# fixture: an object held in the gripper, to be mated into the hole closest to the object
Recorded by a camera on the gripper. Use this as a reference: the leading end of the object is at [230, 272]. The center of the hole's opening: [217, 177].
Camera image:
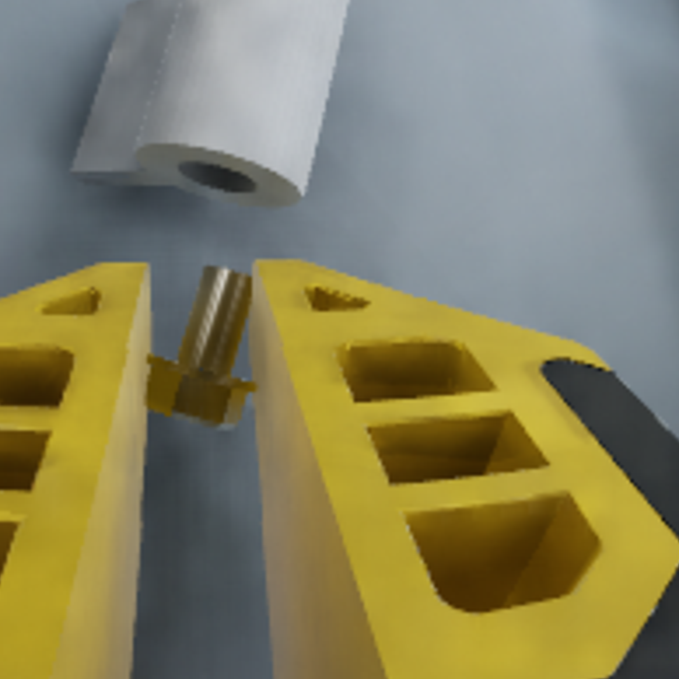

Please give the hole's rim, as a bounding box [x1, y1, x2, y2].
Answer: [177, 161, 257, 192]

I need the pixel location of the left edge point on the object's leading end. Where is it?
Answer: [204, 265]

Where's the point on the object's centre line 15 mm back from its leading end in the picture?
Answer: [192, 404]

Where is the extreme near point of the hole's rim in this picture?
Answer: [219, 165]

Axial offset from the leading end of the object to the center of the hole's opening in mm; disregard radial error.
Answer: 11 mm

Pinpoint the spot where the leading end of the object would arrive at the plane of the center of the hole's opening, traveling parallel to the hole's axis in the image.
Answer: [255, 183]

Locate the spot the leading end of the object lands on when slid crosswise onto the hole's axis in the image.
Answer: [192, 265]

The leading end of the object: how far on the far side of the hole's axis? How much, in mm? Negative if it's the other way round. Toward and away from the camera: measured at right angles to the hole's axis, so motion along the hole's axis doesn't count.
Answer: -2

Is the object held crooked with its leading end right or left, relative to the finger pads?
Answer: Right

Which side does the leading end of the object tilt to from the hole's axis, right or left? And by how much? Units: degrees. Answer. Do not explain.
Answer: 0 degrees

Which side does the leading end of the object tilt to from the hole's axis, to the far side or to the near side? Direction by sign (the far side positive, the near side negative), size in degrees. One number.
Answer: -5

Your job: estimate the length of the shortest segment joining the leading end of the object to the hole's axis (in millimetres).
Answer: 5 mm
